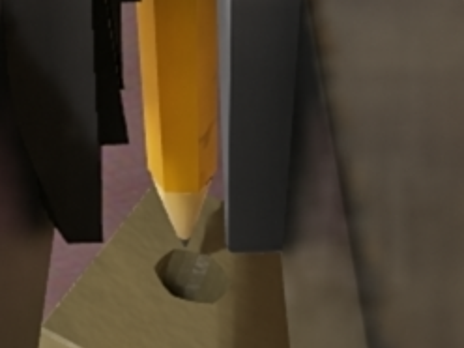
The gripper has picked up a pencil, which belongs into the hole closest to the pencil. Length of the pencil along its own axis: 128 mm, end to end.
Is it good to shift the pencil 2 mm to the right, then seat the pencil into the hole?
No. Swing the pencil's rear end 12° to the right and 18° away from the viewer, pivoting on its leading end. Then make that move, and push it straight in.
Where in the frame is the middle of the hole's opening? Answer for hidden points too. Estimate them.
(192, 275)
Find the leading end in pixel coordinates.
(185, 245)
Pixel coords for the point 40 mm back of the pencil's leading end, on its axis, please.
(177, 31)
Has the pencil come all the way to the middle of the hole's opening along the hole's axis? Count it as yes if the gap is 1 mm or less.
No
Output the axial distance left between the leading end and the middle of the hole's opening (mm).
6 mm
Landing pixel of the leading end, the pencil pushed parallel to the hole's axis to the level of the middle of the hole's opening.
(174, 273)
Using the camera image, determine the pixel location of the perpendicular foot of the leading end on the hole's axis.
(203, 248)
